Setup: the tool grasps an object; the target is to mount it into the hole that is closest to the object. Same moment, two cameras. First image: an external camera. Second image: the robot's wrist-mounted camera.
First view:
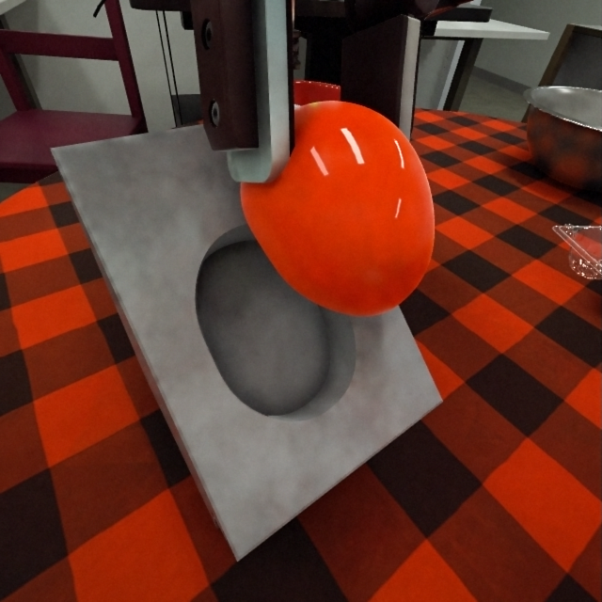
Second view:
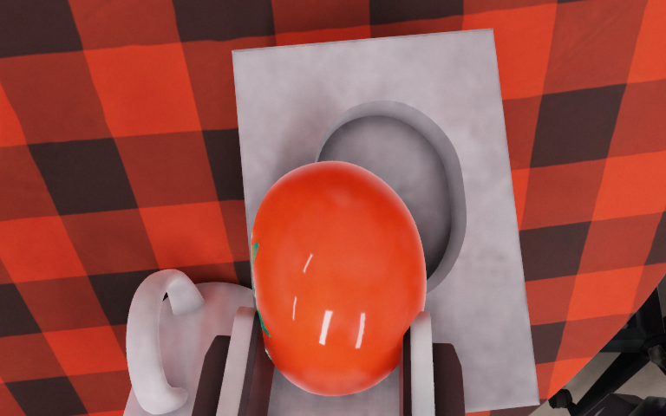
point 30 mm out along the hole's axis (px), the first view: (327, 299)
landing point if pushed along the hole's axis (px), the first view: (304, 242)
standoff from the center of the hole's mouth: 16.8 mm
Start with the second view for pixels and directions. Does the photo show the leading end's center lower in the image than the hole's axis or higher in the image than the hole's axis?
lower
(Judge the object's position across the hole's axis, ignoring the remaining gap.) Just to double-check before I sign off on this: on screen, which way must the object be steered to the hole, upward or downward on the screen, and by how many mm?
Upward, 21.2 mm
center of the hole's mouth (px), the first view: (281, 319)
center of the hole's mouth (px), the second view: (389, 200)
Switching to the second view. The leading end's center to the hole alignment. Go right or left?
right
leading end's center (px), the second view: (337, 273)
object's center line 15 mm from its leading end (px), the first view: (348, 186)
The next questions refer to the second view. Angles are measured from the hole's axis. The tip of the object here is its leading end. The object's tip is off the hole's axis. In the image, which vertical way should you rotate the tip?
Down
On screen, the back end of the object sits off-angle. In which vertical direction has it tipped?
Down
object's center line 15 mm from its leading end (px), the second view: (341, 292)
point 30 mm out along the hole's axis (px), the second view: (406, 189)
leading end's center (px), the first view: (328, 222)
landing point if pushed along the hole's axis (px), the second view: (335, 270)
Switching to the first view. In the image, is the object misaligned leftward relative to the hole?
No
